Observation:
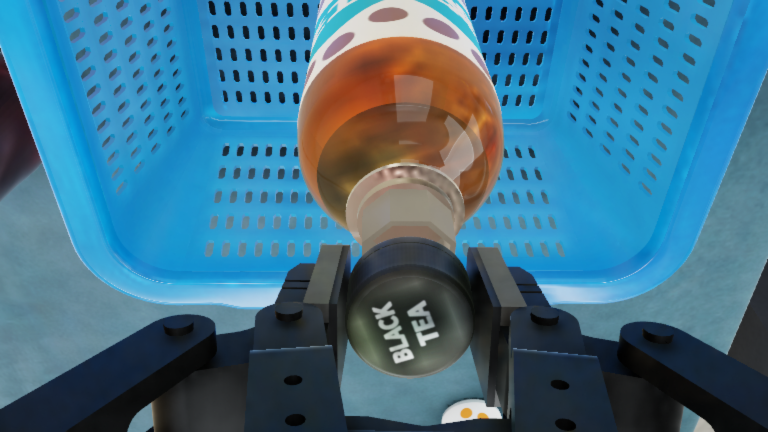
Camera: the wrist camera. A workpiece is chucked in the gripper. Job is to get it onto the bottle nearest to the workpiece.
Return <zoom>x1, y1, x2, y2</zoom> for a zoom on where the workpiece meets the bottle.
<zoom>280, 180, 500, 400</zoom>
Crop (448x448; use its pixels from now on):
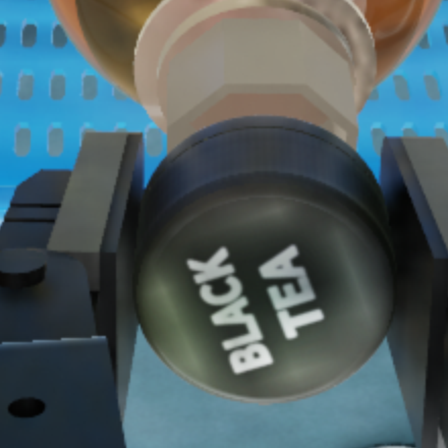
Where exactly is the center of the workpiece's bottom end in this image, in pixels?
(262, 227)
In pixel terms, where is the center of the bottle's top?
(260, 158)
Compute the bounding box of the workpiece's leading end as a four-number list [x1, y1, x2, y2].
[137, 113, 387, 333]
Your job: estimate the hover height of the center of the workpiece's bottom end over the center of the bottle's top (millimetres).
6
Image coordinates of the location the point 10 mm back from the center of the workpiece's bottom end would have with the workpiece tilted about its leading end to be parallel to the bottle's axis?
(266, 288)
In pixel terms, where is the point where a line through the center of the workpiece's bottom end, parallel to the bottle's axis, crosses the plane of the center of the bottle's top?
(260, 191)
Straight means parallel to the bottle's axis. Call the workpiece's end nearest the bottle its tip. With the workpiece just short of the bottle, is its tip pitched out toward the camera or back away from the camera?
Back away from the camera
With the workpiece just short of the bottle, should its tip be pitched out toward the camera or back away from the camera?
Out toward the camera
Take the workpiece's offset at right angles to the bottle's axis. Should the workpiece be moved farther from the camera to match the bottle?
No
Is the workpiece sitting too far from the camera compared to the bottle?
Yes
